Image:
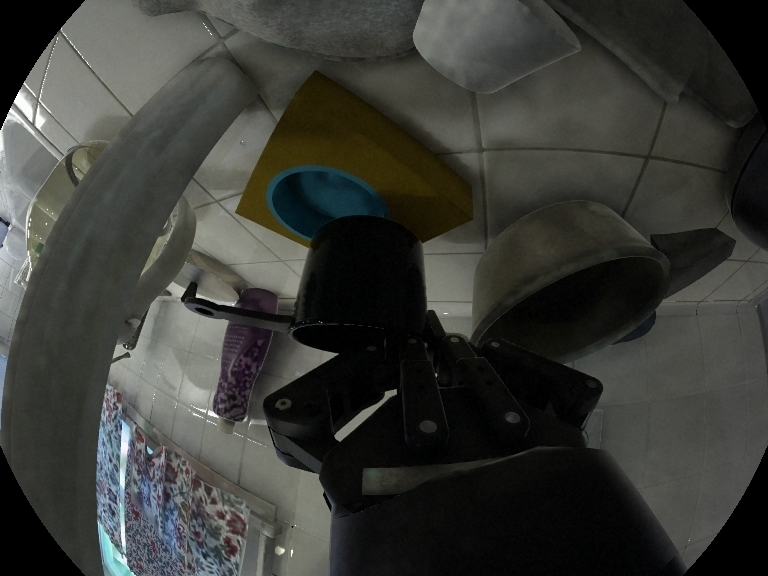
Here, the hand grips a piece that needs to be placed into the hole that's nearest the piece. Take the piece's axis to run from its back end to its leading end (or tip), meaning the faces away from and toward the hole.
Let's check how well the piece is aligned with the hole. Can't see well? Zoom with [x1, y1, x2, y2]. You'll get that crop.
[140, 130, 490, 480]
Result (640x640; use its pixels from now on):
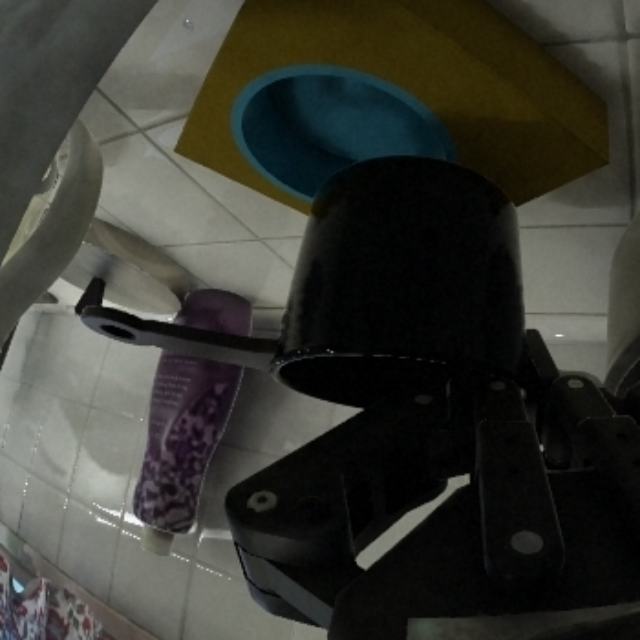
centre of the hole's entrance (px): (341, 152)
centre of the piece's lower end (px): (415, 214)
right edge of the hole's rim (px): (443, 179)
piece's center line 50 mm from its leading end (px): (402, 354)
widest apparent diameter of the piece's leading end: 199 px
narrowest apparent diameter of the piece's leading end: 107 px
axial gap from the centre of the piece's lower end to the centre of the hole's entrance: 16.6 mm
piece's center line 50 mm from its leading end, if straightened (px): (386, 353)
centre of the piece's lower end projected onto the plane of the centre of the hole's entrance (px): (424, 176)
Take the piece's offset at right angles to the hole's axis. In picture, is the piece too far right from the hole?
Yes
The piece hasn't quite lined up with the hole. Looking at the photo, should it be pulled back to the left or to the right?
It should be pulled back to the left.
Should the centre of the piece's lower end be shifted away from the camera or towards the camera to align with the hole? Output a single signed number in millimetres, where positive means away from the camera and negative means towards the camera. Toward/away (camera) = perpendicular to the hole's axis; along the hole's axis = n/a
-1.0
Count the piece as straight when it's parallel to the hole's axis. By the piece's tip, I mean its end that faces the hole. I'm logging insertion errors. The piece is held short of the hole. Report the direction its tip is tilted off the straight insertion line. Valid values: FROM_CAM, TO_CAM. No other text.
FROM_CAM
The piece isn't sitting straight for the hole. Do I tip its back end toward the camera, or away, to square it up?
Away
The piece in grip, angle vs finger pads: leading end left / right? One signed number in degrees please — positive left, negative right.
-3.9
